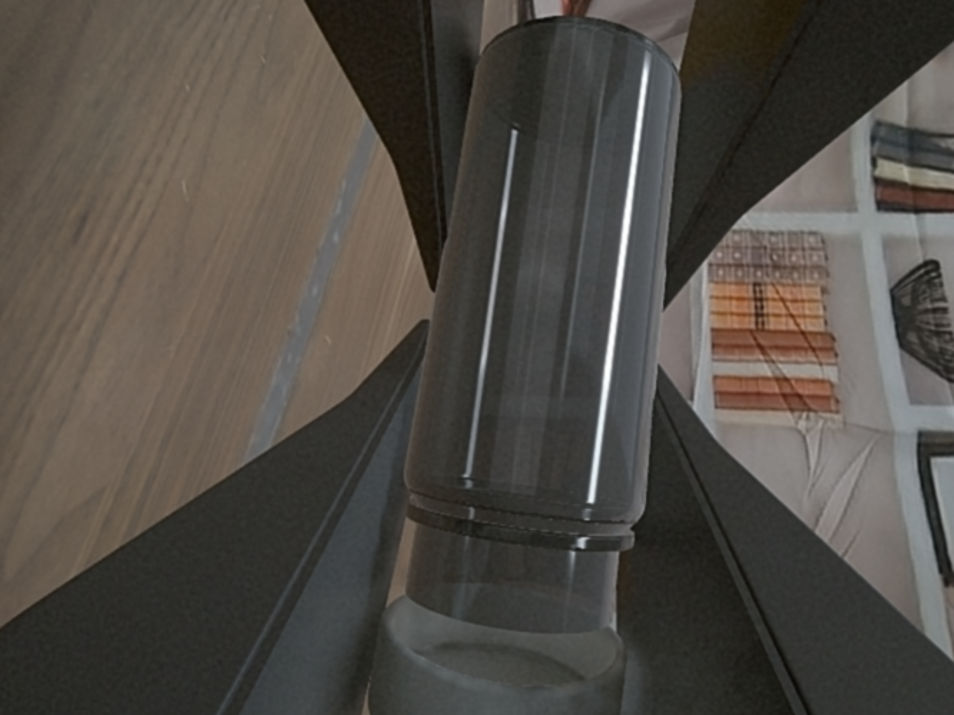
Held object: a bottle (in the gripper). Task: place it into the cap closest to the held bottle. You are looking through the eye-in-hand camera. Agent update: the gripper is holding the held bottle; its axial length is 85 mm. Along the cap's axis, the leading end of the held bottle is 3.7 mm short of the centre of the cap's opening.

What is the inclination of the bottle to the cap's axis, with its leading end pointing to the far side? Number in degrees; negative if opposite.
-7
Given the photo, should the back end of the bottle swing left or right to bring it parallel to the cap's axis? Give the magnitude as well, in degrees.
1° right
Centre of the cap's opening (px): (504, 625)
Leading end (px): (508, 600)
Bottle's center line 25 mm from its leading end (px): (531, 427)
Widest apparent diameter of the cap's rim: 222 px
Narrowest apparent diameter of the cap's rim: 93 px
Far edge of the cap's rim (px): (510, 588)
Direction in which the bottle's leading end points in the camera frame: [-0.13, 0.97, -0.22]
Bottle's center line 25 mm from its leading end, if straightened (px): (533, 427)
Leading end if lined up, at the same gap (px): (508, 599)
